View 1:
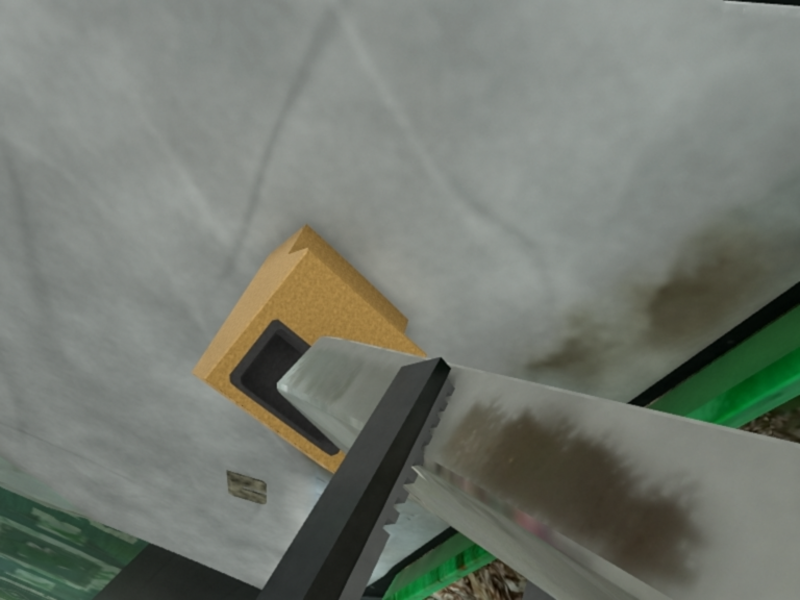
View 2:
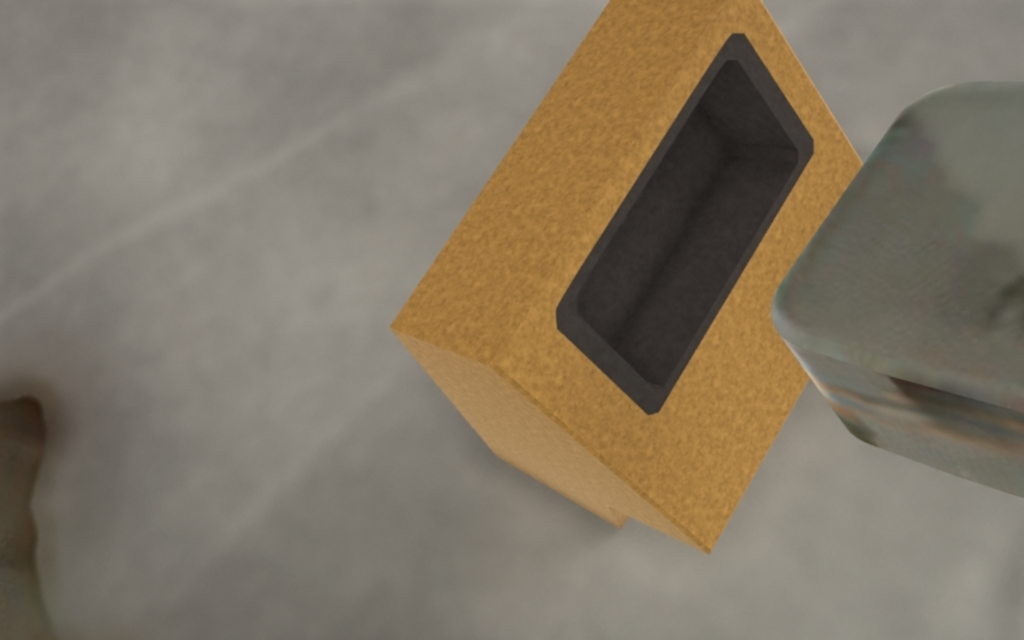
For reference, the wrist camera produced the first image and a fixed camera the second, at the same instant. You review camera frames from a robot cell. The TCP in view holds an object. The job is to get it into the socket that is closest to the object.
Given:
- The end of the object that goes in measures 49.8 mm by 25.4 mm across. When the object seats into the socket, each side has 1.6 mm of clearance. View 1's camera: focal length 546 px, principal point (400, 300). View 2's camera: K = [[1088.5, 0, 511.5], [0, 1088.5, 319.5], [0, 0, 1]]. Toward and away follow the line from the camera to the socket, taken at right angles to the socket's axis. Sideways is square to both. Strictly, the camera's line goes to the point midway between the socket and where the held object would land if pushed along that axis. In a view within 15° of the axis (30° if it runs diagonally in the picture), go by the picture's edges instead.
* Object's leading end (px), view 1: (336, 399)
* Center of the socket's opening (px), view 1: (305, 389)
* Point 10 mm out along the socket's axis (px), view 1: (313, 392)
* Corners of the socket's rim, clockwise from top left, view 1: (279, 326), (365, 396), (330, 449), (236, 381)
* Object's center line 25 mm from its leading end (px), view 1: (362, 412)
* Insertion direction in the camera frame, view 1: [-0.50, 0.04, 0.86]
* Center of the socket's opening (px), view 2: (694, 225)
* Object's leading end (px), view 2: (868, 254)
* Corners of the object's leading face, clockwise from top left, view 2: (902, 95), (964, 212), (834, 410), (757, 302)
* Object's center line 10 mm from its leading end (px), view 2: (927, 262)
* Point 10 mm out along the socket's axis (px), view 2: (739, 233)
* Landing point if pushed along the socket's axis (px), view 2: (694, 223)
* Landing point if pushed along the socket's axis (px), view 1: (304, 389)

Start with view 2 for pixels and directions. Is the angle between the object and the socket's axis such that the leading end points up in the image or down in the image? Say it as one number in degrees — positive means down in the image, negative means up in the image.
+1.9

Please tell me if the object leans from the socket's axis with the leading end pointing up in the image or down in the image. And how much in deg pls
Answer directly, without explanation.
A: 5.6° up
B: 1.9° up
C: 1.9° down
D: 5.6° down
C

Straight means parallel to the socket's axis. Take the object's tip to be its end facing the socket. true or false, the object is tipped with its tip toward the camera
false

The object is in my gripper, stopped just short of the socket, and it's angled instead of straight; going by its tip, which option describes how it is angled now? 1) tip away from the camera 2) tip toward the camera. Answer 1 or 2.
1

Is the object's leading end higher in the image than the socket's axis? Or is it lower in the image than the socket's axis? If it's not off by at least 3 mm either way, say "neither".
neither

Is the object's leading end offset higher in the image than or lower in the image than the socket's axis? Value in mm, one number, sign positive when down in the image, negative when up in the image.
-0.2

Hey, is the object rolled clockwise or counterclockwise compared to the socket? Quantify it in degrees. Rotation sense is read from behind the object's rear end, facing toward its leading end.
5.7° clockwise

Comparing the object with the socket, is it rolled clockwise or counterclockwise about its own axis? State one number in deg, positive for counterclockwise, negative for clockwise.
-5.7
